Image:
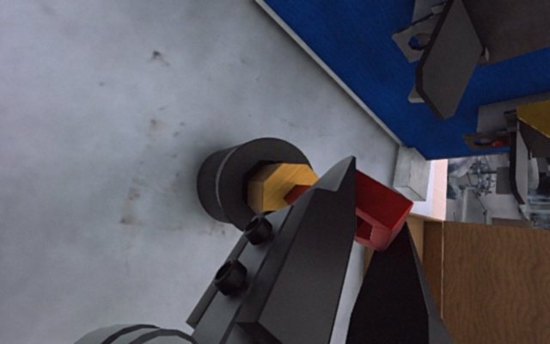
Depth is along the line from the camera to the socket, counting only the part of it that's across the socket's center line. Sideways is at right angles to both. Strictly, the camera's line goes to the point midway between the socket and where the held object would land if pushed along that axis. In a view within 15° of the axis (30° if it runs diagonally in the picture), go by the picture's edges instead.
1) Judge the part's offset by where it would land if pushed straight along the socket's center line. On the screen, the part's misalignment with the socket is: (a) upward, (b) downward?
(b) downward
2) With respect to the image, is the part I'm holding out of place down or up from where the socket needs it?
down
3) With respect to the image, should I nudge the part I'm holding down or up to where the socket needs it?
up
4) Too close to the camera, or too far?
Too far.
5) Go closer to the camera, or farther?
Closer.
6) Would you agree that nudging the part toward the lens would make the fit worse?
No
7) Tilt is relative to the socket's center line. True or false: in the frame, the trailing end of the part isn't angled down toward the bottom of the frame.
True
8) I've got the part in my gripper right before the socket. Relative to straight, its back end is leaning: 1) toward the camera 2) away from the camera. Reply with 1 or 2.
2
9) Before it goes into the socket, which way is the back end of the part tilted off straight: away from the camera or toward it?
The back end is tilted 2° away from the camera.
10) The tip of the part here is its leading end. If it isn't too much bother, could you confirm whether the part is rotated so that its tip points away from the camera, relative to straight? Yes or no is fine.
No
